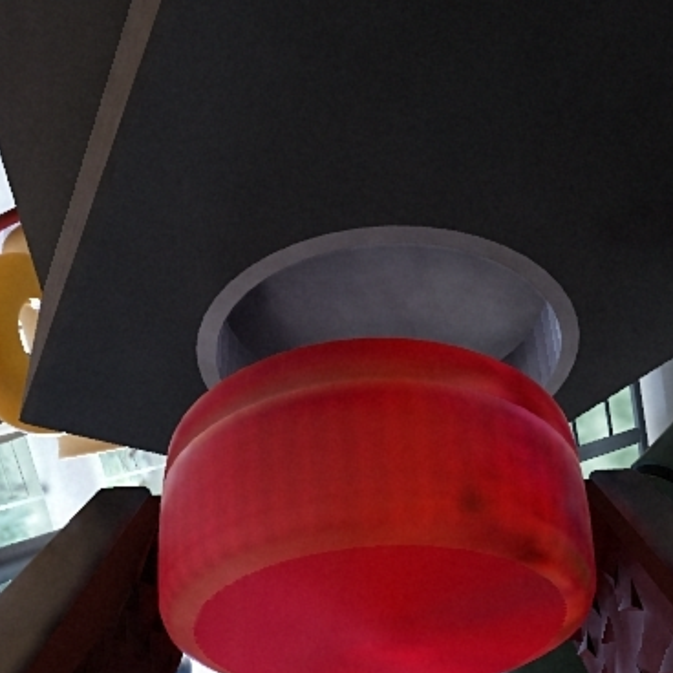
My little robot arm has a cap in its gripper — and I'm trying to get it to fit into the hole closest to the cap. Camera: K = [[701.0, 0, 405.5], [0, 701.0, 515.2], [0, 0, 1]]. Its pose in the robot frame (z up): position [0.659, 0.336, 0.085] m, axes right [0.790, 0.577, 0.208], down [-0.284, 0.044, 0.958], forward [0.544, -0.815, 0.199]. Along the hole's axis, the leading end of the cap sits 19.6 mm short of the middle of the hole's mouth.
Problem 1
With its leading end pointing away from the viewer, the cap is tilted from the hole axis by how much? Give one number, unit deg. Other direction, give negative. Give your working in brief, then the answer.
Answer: If it were straight, the cap would be seen about 64° from end-on
It's seen about 55° from end-on
Its back end leans 64 - 55 = 9° toward the viewer, so its leading end points away from the viewer
Final answer: +9

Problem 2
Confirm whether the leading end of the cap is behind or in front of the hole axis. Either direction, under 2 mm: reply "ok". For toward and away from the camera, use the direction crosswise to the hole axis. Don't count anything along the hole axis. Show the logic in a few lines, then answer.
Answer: Leading end at (374, 481), hole at (390, 370)
Gap along the axis ≈ 19.6 mm
Pushed straight in, it lands at (367, 329)
Its miss has a component of 42.3 px toward the viewer
Scale that way ≈ 5.1 px/mm
Offset = 42.3 / 5.1 = 8.3 mm
Final answer: in front

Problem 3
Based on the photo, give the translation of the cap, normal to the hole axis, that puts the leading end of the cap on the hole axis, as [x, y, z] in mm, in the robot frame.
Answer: [5.2, -4.7, 5.1]

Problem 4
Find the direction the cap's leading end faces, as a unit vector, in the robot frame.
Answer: [0.47, -0.51, -0.72]

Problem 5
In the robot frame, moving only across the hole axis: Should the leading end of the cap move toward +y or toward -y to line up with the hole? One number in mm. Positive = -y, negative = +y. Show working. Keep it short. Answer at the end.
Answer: Move to the right ≈ 2.5 mm, along [0.82, 0.55, 0.16]
Move away from the viewer ≈ 8.3 mm, along [0.38, -0.73, 0.57]
y: 2.5 × 0.55 + 8.3 × -0.73 = -4.7 mm
Final answer: +4.7

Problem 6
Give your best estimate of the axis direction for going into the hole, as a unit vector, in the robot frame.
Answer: [0.43, -0.40, -0.81]
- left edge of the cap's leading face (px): (175, 493)
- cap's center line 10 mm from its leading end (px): (379, 566)
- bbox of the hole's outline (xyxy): [215, 242, 561, 452]
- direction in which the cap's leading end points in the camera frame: [-0.07, -0.84, 0.53]
